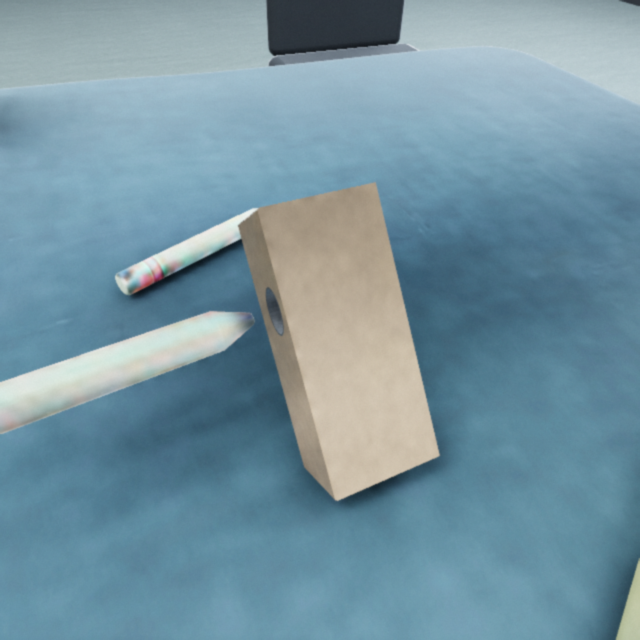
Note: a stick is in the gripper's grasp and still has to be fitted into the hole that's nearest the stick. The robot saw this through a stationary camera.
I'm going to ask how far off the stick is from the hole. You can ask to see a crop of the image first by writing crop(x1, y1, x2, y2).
crop(60, 130, 330, 400)
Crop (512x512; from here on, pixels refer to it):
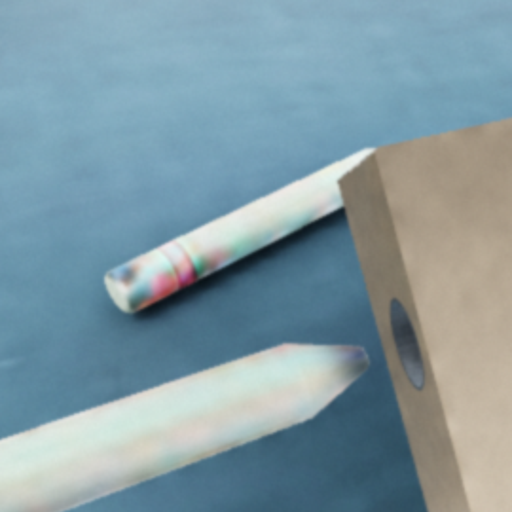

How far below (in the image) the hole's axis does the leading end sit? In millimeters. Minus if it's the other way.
0.1

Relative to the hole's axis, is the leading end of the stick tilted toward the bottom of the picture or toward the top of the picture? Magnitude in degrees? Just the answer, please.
up, 3 degrees

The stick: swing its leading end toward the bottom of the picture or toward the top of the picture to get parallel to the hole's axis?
down

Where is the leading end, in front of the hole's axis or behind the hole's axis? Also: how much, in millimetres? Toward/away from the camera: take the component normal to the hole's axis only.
behind, 2.5 mm
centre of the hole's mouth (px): [406, 344]
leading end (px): [365, 357]
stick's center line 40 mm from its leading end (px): [103, 450]
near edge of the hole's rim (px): [416, 341]
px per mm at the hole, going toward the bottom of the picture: 6.4
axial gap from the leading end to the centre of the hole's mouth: 6.4 mm
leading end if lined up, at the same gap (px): [367, 355]
